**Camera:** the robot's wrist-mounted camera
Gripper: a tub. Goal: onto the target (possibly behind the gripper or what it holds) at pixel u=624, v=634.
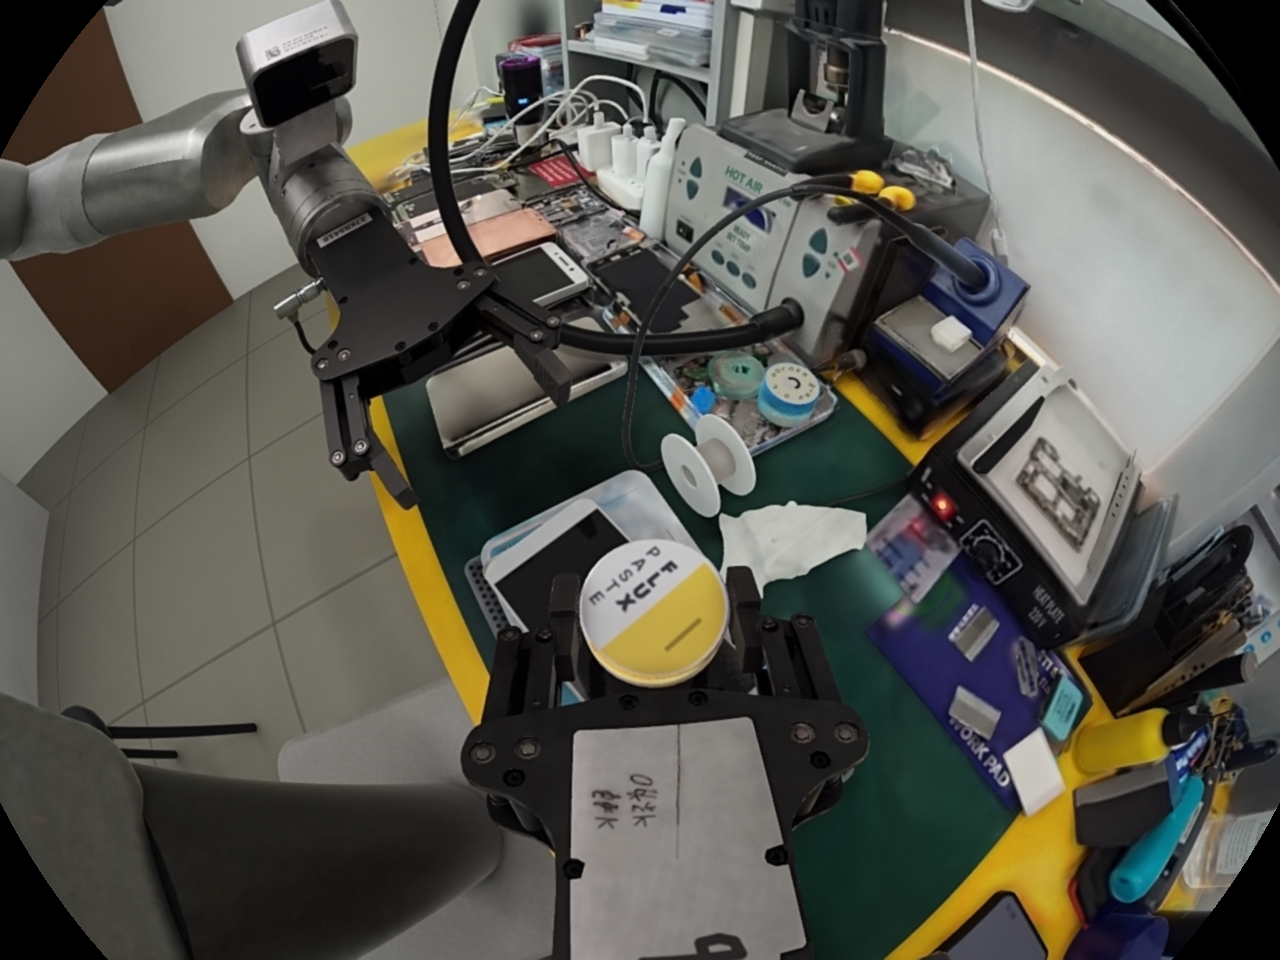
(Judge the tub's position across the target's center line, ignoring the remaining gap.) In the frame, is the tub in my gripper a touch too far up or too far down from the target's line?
down

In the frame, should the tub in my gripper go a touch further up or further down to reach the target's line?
up

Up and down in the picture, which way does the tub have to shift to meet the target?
Up

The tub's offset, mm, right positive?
11.6 mm
